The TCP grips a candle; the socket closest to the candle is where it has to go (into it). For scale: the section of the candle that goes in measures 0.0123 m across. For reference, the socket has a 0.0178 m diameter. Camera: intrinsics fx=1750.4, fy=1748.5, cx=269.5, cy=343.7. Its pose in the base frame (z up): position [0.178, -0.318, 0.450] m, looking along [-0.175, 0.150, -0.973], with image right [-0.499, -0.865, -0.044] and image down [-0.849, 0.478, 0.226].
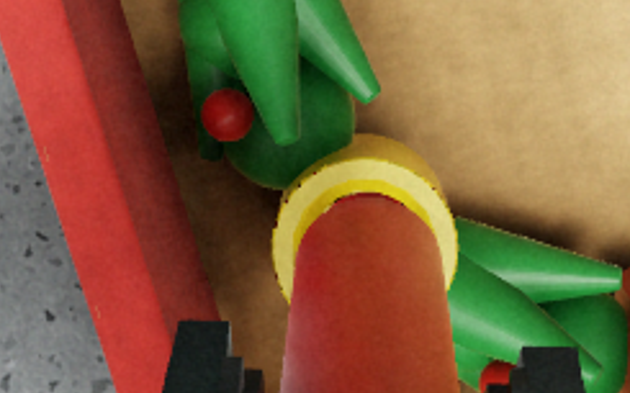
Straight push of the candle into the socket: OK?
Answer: No. Tilt the candle's tail end 8.0° toward the top of the picture, pivoting on its leading end. Shift the candle 6 mm toward the bottom of the picture. Then push it straight in.
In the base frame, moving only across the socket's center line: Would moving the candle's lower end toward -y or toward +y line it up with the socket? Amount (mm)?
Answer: 3 mm +y
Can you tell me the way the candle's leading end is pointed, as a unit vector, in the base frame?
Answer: [0.12, -0.08, -0.99]
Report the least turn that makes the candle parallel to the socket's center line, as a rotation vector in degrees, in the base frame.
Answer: [4, 7, 0]
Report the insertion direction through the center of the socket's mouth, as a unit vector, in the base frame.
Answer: [0.00, 0.00, -1.00]
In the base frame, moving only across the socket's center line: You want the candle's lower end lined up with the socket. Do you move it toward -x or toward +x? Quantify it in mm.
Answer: 5 mm -x
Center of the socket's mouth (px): (364, 250)
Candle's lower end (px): (368, 239)
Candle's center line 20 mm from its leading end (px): (368, 298)
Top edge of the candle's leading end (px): (369, 188)
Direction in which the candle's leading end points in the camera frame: [0.05, -0.36, 0.93]
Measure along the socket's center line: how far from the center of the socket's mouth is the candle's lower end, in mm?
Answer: Can't tell exactly when looking along the axis: probably 20 to 44 mm. A side view would help.
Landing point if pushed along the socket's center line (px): (366, 206)
